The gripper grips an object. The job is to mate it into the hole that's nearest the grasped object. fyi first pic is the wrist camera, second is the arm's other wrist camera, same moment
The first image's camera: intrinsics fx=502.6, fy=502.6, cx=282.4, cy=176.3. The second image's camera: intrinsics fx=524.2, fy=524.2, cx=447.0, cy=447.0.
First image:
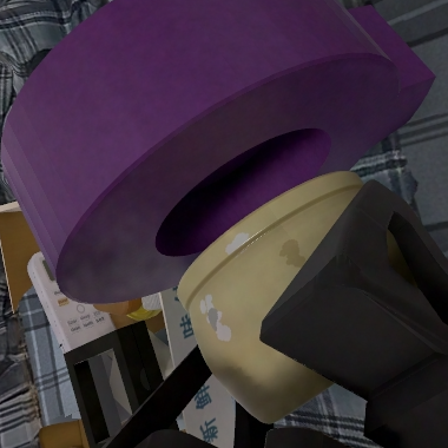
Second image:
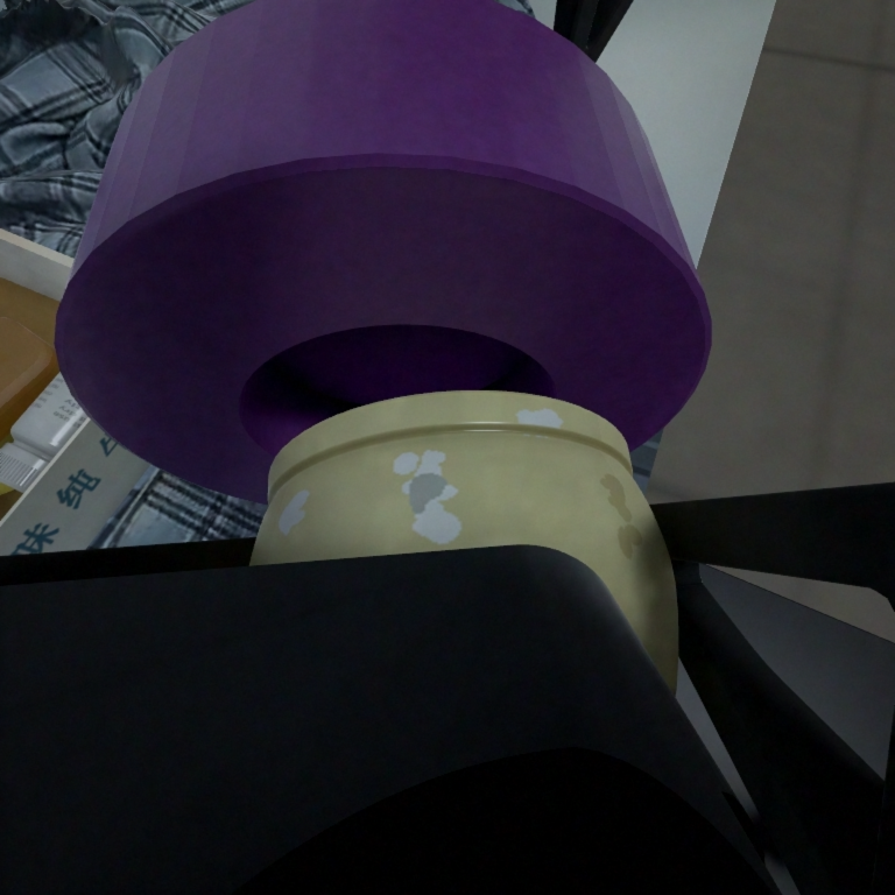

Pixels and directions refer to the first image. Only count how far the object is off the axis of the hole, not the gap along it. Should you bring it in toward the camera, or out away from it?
Out away from it
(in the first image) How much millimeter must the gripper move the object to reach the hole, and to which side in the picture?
1 mm to the right
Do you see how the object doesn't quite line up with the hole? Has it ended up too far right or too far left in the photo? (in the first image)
It's ended up too far left.
